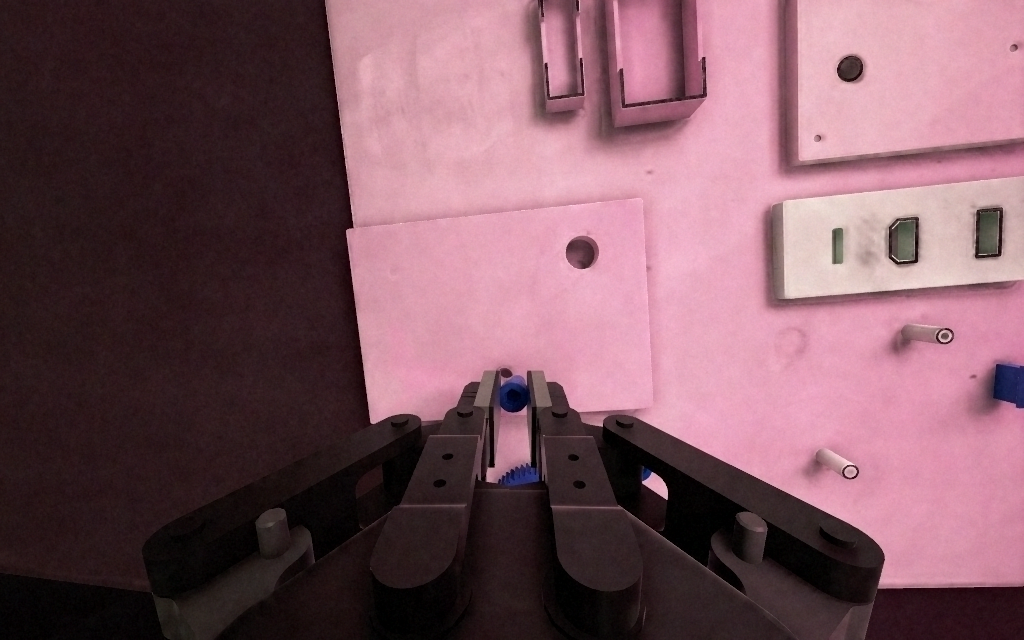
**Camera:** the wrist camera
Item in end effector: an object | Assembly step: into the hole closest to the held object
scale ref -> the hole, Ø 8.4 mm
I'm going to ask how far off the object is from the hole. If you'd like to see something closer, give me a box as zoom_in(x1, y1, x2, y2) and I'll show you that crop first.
zoom_in(470, 330, 570, 430)
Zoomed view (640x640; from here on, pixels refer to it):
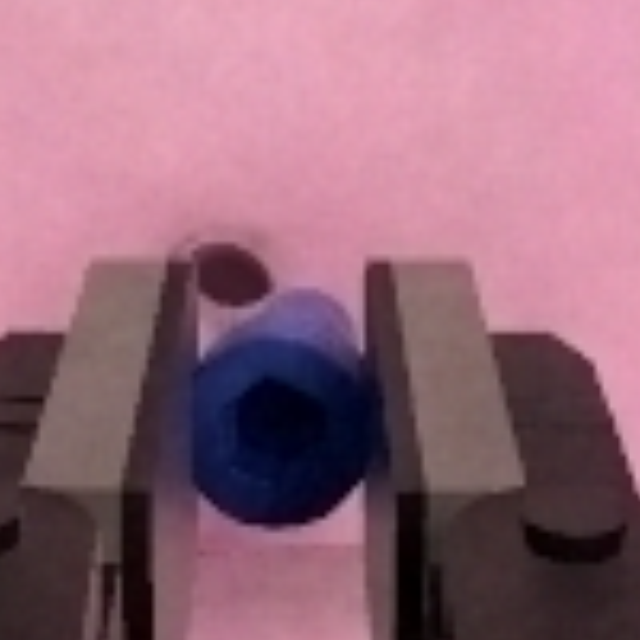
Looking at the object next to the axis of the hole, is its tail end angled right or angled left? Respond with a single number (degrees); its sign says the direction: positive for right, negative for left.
-1
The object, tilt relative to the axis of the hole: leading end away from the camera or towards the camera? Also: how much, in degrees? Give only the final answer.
Away, 3 deg
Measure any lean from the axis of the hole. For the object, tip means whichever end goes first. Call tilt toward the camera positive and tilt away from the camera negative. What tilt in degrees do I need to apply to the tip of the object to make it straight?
+3°
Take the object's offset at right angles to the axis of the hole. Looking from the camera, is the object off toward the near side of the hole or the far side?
Near side
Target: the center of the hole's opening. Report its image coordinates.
[220, 296]
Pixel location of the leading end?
[305, 339]
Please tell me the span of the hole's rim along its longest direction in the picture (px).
104 px
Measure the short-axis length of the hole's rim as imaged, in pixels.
101 px
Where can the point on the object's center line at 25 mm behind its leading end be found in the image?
[276, 427]
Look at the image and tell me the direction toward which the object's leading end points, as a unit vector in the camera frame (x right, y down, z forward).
[0.09, -0.05, 0.99]
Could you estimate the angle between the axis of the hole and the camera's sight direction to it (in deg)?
16 deg
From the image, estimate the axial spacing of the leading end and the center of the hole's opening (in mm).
14.9 mm
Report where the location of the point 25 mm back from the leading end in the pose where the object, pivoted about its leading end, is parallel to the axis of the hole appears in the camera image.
[279, 446]
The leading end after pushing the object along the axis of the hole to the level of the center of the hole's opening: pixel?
[316, 289]
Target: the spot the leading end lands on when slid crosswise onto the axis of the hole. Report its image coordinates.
[200, 347]
